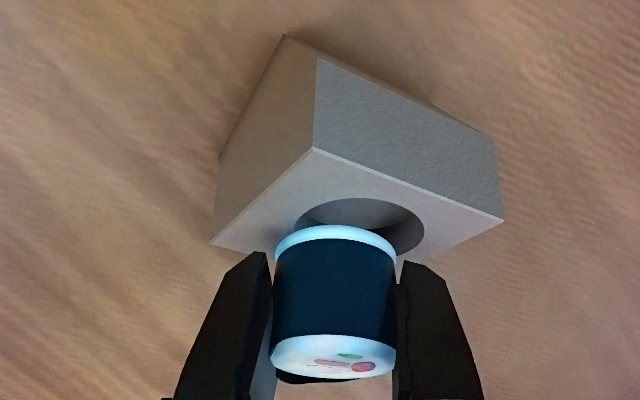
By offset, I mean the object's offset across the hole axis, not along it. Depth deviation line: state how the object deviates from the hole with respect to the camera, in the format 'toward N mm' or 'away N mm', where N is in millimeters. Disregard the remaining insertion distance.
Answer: away 6.3 mm

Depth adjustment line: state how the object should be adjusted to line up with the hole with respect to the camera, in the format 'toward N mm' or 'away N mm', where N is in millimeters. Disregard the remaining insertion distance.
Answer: toward 6.3 mm

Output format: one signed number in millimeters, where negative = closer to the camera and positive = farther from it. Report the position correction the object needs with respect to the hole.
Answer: -6.3

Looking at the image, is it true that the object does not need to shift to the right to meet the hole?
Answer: No

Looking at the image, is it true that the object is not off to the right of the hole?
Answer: Yes

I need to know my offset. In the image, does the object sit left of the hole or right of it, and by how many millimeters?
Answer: Left of it, 6.0 mm
